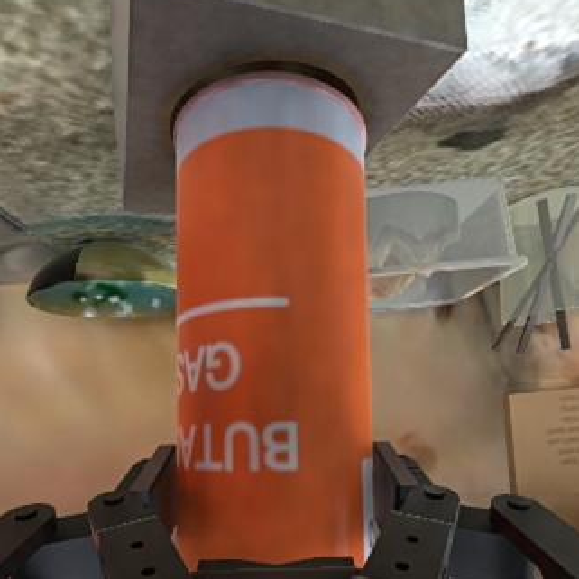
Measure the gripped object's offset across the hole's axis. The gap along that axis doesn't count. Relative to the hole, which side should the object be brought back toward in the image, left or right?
Left
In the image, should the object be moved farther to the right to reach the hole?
No
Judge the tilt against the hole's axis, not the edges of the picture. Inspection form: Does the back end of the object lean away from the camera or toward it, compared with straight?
The back end leans 4.8° toward the camera.
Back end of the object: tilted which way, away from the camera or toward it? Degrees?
Toward the camera, 4.8°
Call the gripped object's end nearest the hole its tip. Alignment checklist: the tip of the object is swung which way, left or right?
right
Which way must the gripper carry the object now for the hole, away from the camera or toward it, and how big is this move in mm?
Away from the camera, 2.8 mm.
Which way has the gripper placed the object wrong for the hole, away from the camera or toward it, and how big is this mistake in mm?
Toward the camera, 2.8 mm.
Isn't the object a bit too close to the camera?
Yes
